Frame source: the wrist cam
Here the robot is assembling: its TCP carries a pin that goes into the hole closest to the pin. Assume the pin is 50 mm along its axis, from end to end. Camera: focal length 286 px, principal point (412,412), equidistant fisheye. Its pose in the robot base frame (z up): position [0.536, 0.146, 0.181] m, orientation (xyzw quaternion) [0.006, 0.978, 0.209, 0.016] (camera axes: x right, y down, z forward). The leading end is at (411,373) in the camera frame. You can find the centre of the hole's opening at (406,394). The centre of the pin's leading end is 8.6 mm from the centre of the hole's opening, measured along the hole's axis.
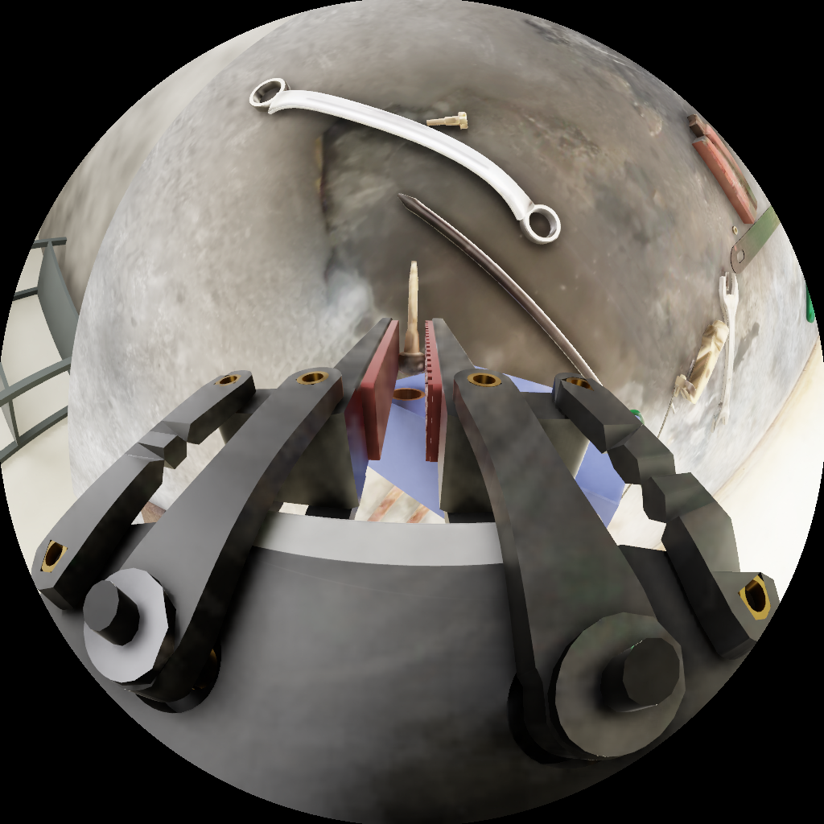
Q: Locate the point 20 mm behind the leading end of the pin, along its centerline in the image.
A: (412,329)
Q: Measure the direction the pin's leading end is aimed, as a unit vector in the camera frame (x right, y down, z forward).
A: [-0.03, 0.92, 0.40]
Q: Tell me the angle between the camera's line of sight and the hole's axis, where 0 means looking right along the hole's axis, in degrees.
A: 69
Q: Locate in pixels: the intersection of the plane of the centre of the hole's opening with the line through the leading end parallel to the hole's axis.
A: (410,391)
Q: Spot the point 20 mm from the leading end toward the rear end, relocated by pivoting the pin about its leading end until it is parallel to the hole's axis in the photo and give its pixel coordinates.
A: (411,329)
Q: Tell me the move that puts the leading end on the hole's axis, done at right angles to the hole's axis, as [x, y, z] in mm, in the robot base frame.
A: [1.9, -0.1, 2.8]
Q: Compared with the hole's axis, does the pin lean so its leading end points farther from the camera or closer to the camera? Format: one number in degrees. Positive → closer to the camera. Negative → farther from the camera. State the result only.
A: 0
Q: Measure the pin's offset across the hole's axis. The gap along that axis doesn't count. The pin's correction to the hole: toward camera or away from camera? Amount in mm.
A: Toward camera, 3 mm.
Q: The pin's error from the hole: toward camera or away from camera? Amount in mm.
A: Away from camera, 3 mm.
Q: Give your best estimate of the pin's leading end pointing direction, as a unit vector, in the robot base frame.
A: [0.04, 1.00, 0.01]
